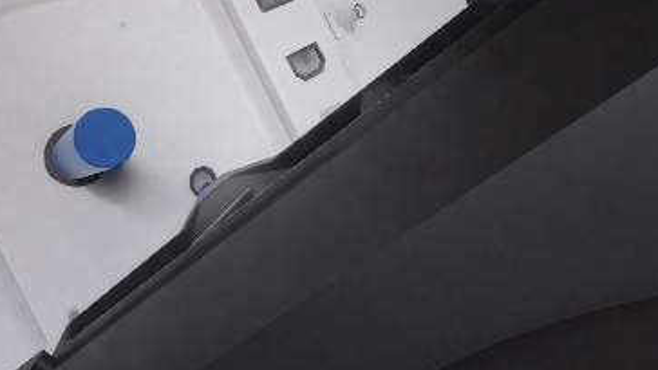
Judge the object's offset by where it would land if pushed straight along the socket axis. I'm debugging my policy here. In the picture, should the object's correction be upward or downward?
Upward
